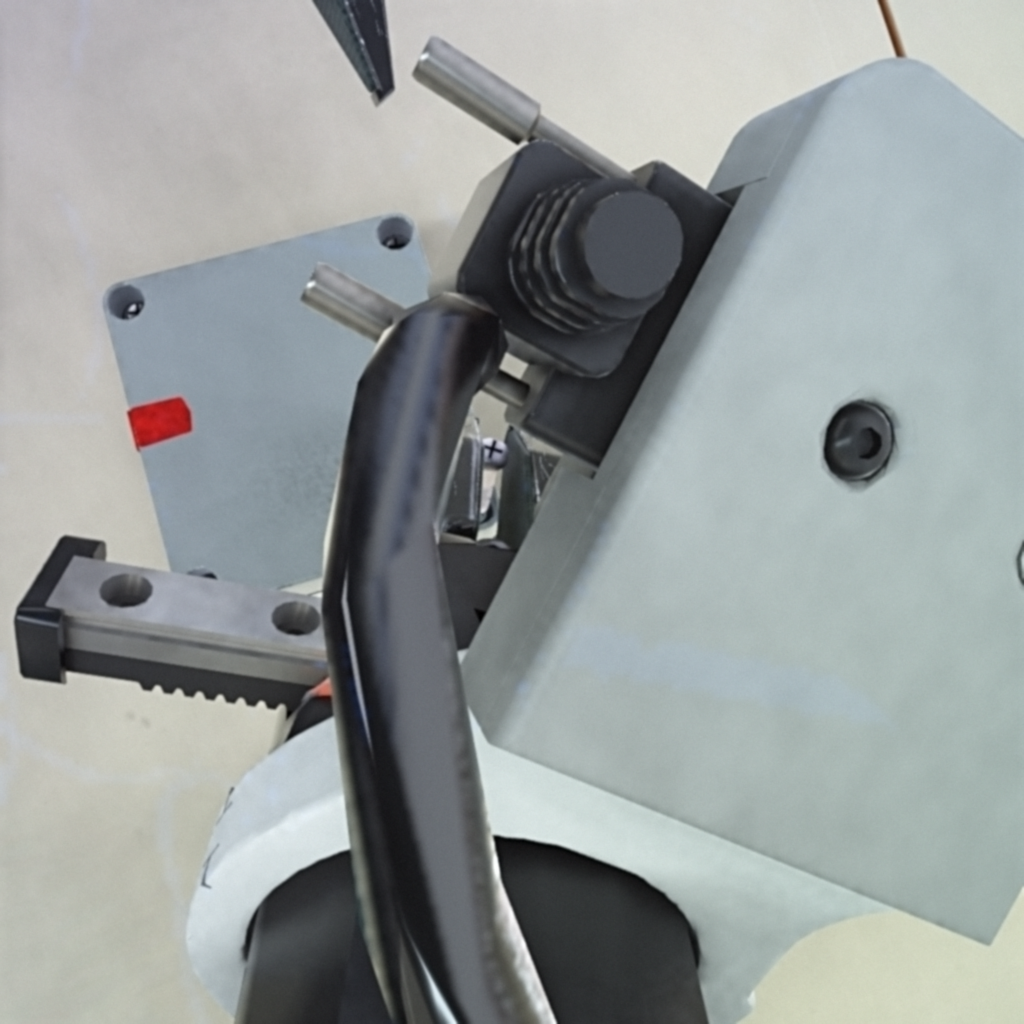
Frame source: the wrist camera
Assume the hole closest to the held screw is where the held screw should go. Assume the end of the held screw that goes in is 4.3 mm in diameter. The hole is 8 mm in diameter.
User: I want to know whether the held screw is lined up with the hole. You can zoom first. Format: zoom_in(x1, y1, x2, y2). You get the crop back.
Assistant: zoom_in(420, 420, 540, 540)
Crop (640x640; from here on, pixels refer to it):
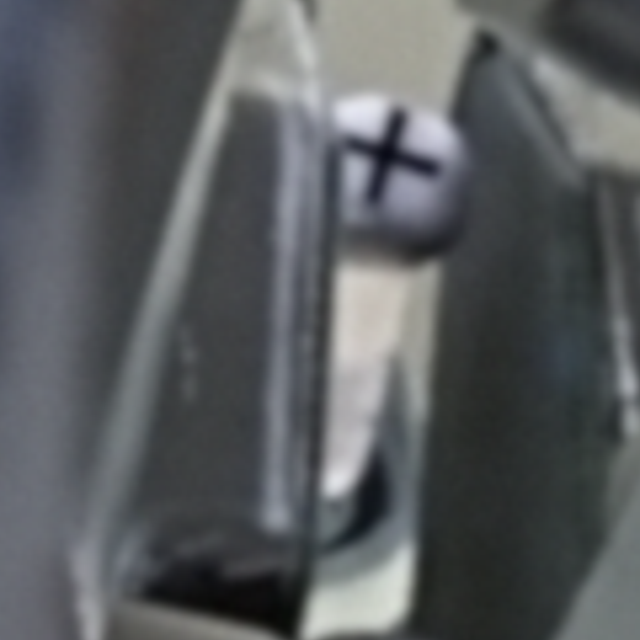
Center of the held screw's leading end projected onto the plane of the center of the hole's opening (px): [309, 472]
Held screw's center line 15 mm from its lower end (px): [356, 277]
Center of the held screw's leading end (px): [311, 462]
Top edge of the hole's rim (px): [307, 365]
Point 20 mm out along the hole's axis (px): [320, 380]
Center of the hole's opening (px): [307, 461]
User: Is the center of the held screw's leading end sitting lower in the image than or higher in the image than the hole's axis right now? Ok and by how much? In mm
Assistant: 0.4 mm lower
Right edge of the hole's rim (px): [404, 462]
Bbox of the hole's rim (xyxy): [211, 365, 402, 558]
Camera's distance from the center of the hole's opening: 20.9 cm
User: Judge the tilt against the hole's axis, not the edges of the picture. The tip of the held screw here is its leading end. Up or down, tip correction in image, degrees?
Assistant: Up 20°
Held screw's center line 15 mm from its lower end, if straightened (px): [321, 402]
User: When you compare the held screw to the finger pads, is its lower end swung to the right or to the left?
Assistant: Right
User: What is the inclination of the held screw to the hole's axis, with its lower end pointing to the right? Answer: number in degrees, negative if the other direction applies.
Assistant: -5
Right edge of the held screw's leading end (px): [362, 465]
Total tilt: 21 degrees
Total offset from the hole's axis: 0.5 mm
